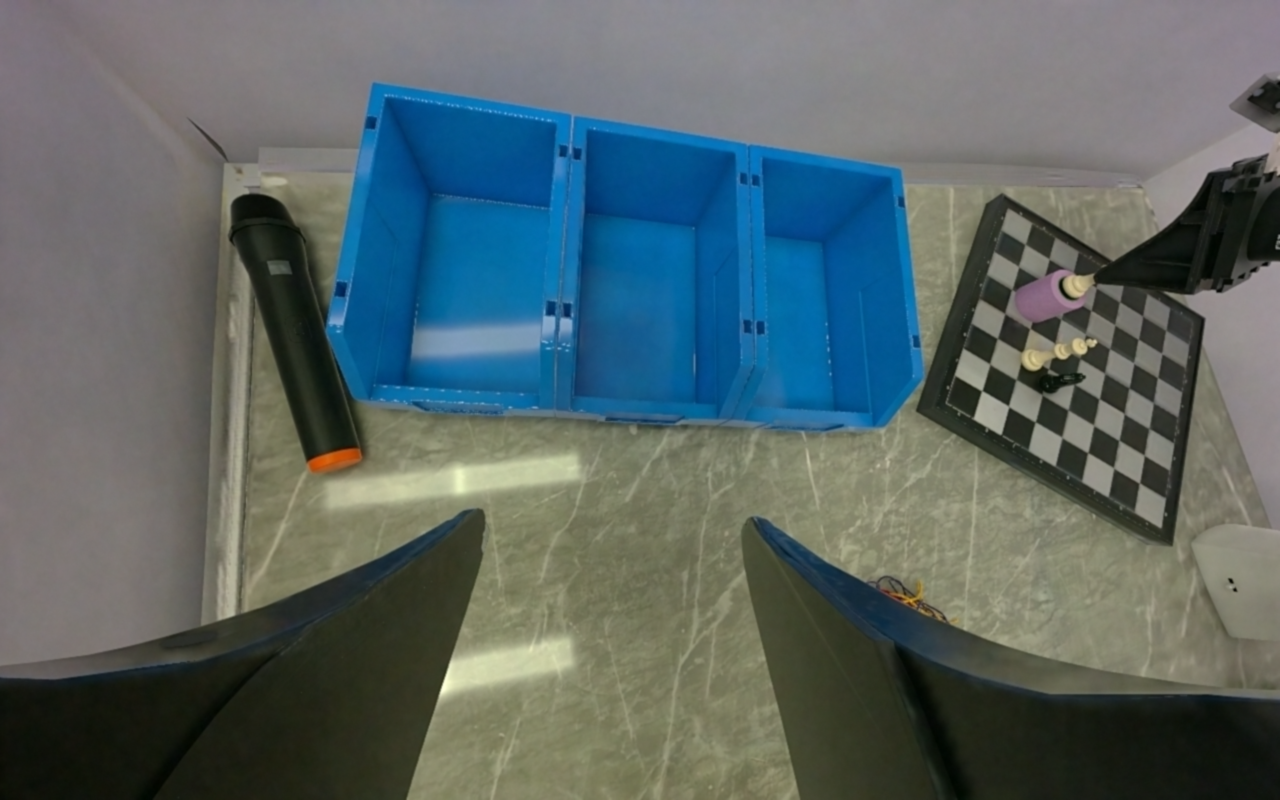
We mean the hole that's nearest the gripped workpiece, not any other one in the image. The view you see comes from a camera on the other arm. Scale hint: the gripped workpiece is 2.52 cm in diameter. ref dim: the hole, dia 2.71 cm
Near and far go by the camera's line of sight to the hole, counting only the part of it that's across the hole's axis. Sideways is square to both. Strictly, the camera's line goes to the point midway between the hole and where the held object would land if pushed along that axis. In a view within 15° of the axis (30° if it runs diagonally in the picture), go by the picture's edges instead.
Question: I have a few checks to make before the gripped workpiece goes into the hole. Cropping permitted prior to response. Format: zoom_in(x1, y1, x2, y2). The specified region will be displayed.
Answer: zoom_in(1030, 250, 1130, 350)
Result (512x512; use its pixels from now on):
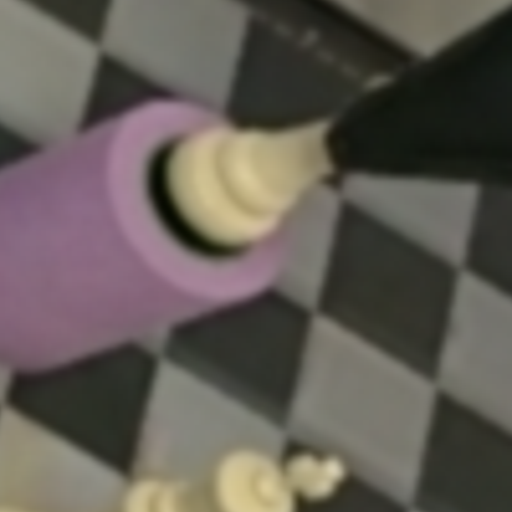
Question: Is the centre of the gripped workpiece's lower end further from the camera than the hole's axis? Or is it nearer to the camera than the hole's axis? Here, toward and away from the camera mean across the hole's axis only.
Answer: Further
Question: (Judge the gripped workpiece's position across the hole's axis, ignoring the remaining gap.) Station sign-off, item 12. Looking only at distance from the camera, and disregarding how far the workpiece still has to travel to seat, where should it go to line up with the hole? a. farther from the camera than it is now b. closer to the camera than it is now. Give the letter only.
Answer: b
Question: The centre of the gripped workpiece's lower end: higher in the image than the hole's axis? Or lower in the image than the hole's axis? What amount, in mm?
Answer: Higher, 0.4 mm
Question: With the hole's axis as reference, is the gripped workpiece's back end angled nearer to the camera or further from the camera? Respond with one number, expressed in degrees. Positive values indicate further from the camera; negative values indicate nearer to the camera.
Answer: 3
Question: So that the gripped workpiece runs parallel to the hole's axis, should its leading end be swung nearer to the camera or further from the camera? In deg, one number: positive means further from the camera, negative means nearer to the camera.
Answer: 3
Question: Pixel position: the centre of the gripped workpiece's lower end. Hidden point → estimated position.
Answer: x=213, y=191
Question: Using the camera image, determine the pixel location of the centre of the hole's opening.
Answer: x=200, y=198
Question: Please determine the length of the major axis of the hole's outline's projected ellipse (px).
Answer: 129 px
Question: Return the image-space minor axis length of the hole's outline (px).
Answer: 91 px
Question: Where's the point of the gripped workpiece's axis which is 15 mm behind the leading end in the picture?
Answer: x=296, y=158
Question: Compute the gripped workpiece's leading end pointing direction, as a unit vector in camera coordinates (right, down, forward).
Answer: [-0.22, 0.22, 0.95]
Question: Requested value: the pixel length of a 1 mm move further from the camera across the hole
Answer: 3.4
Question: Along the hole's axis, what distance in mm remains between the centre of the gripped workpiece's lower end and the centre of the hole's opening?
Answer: 1.1 mm
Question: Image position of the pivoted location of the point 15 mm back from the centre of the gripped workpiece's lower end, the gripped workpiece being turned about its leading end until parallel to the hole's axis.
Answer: x=293, y=158
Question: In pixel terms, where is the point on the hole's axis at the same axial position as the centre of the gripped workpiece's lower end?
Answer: x=206, y=196
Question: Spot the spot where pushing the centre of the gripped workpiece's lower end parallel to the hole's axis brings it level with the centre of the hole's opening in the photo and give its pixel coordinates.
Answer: x=207, y=193
